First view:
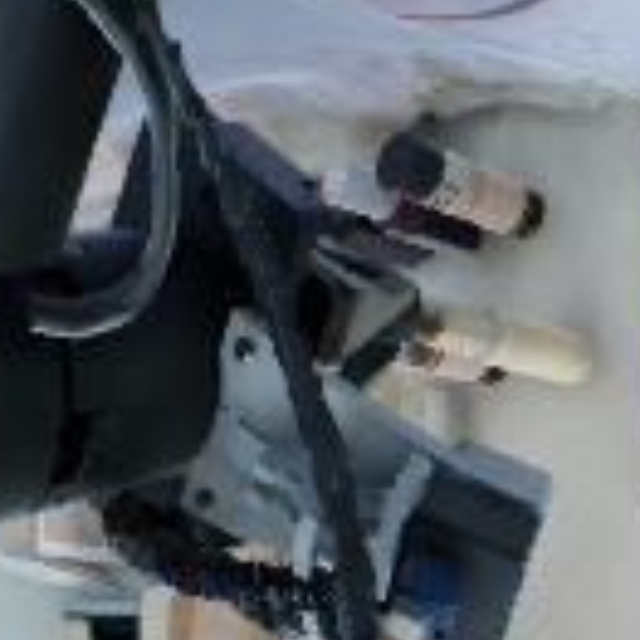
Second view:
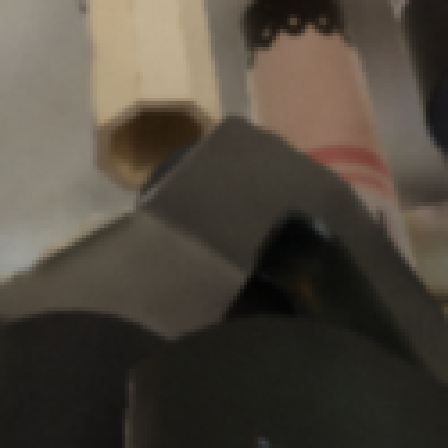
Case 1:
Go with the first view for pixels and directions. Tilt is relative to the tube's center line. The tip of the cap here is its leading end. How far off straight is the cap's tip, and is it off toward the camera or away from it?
11°, toward the camera
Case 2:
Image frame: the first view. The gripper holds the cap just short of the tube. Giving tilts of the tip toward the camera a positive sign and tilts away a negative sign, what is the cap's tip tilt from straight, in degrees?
+11°
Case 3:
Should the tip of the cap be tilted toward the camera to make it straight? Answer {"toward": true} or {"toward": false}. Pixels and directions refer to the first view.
{"toward": false}
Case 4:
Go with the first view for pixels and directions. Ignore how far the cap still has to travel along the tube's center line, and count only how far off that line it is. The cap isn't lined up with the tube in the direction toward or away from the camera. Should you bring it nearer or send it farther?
Nearer
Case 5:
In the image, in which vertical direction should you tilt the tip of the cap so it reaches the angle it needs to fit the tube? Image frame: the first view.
Down
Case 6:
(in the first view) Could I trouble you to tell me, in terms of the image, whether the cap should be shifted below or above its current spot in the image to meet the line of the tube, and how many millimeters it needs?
Below, 0.9 mm
